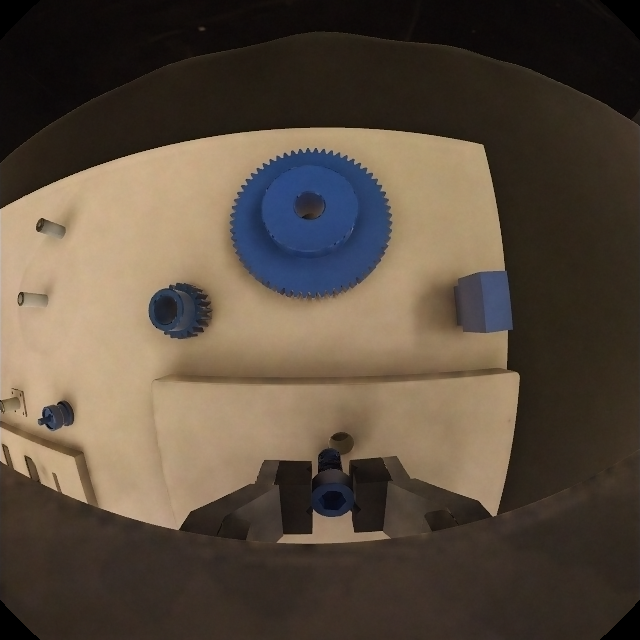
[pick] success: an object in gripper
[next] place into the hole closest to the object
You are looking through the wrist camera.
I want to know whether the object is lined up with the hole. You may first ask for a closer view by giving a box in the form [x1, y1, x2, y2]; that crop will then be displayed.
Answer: [280, 400, 390, 510]
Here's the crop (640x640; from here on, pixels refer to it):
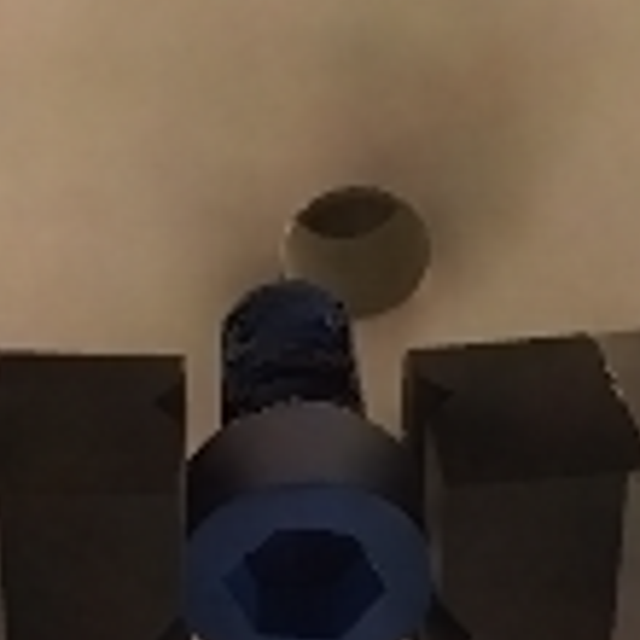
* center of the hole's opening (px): [356, 255]
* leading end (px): [286, 334]
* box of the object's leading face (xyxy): [221, 277, 351, 389]
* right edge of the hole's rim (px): [428, 245]
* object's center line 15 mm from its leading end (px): [293, 453]
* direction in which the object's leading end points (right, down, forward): [0.00, 0.00, 1.00]
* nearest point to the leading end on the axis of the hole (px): [358, 265]
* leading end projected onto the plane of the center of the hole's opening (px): [285, 323]
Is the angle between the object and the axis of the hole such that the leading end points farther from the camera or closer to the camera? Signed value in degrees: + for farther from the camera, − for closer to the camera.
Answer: -1
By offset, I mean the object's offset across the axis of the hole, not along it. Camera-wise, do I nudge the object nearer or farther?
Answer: nearer
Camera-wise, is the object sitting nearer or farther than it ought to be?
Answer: farther
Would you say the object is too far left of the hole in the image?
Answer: Yes
